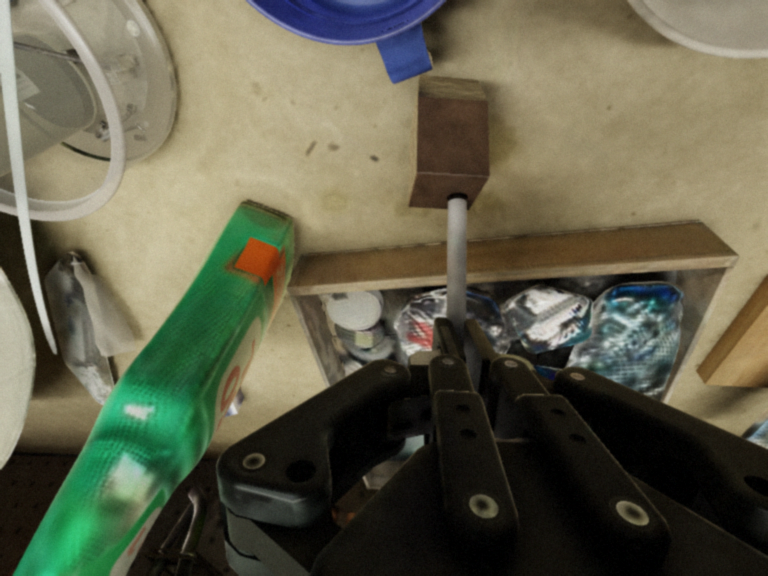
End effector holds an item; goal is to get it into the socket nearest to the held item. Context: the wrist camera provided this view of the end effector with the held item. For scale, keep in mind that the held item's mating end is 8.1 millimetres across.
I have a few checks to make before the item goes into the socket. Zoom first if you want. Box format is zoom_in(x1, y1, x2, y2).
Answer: zoom_in(420, 170, 520, 270)
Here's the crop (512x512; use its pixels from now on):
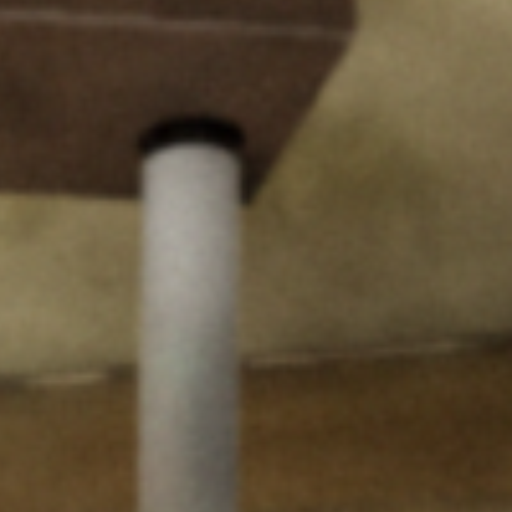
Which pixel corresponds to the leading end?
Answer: (190,151)
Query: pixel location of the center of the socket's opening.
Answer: (191,140)
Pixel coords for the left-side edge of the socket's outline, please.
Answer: (137,142)
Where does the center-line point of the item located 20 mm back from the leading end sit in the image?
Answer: (188,375)
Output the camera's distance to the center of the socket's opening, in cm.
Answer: 17.9 cm
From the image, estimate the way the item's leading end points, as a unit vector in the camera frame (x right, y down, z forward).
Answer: [0.04, -0.98, 0.19]
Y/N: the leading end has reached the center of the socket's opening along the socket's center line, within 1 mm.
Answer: yes
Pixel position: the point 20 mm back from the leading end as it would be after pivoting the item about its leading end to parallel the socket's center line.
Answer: (191,372)
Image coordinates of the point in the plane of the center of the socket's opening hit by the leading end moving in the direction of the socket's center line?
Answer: (190,142)
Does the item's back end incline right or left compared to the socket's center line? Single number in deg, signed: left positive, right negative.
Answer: 1
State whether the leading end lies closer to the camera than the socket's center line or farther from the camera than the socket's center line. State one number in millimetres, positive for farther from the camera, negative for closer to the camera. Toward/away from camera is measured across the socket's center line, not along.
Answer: 0.5
